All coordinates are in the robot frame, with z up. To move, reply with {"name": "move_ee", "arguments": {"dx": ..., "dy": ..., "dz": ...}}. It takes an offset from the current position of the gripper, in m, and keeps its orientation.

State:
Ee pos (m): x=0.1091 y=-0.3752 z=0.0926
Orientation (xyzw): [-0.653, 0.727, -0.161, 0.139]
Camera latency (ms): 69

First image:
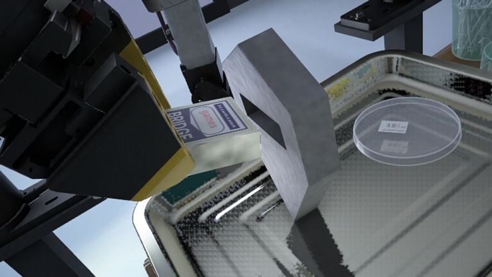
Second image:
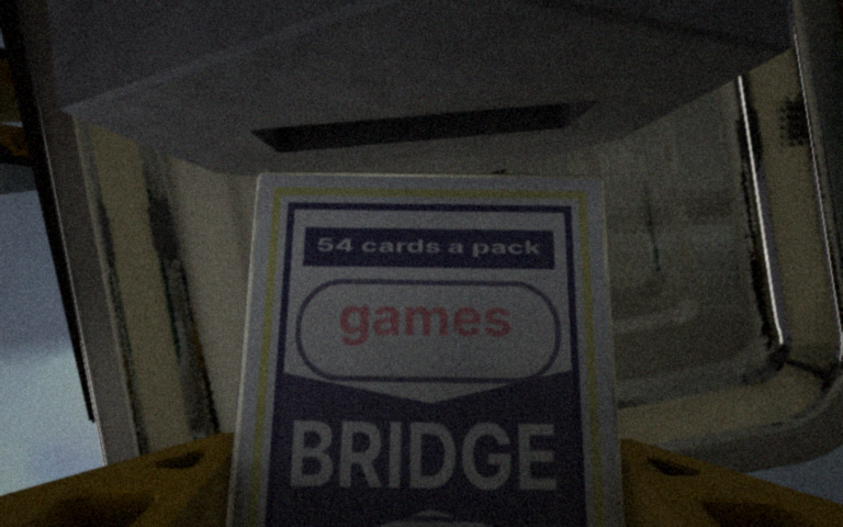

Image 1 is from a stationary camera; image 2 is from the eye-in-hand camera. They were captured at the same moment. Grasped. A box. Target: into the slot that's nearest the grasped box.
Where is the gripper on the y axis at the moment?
-0.3752
